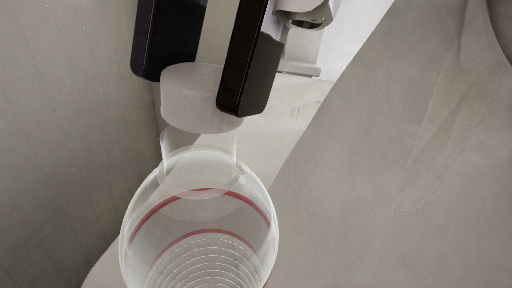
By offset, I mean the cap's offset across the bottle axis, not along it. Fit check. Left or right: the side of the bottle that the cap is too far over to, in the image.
Right
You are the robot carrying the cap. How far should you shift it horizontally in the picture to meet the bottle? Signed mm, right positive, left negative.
-1.7 mm
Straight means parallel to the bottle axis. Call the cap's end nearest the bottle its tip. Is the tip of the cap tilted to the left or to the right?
The tip is tilted to the left.
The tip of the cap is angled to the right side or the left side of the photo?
It is angled to the left side.
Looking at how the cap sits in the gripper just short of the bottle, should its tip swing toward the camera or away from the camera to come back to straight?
Its tip should swing 1.7° toward the camera.
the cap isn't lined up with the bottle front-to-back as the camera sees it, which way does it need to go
forward, toward the camera
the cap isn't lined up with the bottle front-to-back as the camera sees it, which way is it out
back, away from the camera
